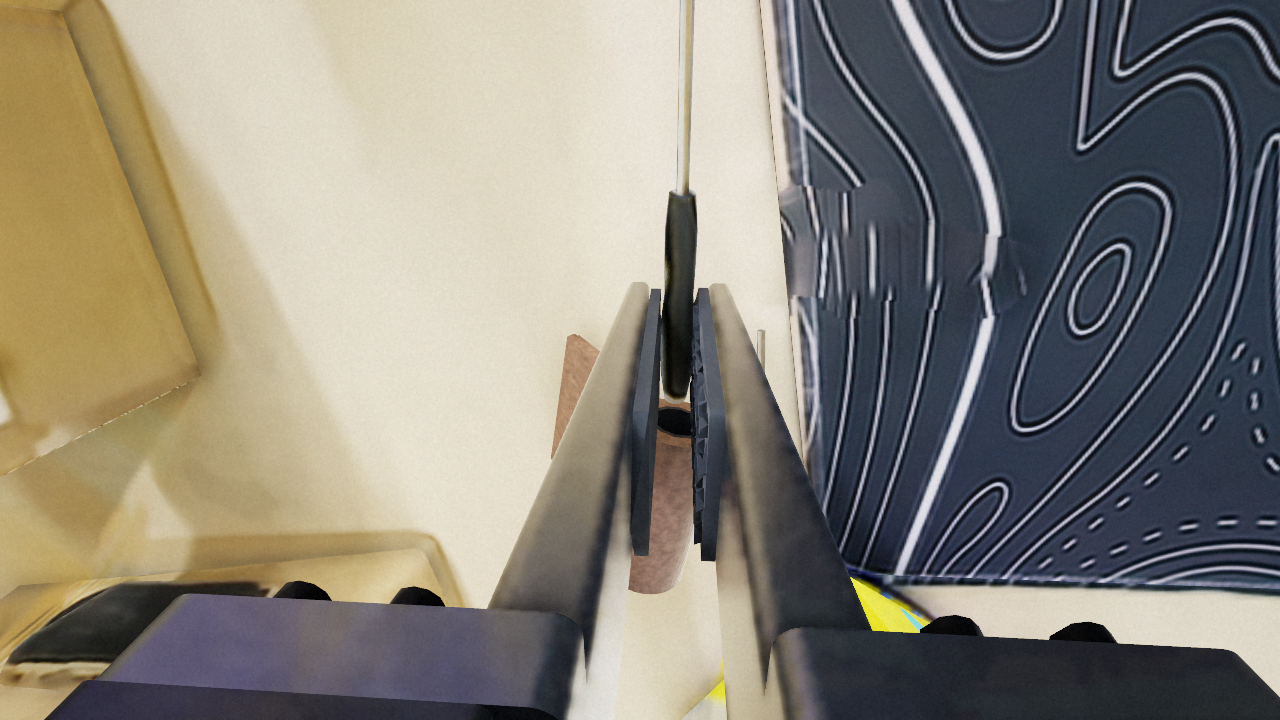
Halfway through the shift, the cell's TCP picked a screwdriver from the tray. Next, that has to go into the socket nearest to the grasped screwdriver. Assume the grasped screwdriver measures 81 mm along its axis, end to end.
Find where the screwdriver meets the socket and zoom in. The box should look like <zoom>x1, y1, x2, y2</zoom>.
<zoom>590, 290, 780, 480</zoom>
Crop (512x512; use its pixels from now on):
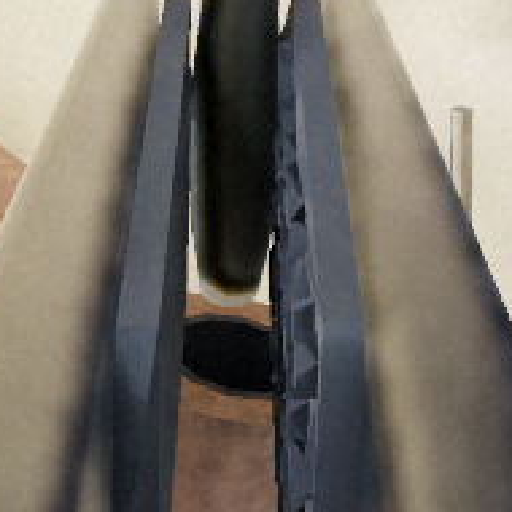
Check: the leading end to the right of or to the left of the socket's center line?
Left
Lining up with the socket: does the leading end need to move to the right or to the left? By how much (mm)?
2.0 mm right
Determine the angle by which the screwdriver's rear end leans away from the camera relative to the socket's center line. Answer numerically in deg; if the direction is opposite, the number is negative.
-14
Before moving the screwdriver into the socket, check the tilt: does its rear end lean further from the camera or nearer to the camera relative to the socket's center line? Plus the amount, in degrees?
14° nearer
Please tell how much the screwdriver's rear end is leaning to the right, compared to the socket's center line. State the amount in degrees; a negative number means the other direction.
-8
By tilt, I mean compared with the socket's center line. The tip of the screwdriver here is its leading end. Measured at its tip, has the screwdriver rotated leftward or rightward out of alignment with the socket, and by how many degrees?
Rightward, 8°
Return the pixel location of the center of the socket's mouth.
(237, 354)
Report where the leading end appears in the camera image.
(229, 287)
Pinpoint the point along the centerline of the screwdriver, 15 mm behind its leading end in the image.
(234, 139)
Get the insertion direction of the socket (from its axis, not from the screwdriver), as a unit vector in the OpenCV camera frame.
[-0.18, 0.89, 0.42]
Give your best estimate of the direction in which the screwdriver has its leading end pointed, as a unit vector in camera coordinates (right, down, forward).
[0.01, 0.79, 0.61]
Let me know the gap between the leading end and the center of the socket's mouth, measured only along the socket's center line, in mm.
6.1
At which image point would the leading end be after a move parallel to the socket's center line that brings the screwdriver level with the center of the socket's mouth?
(214, 349)
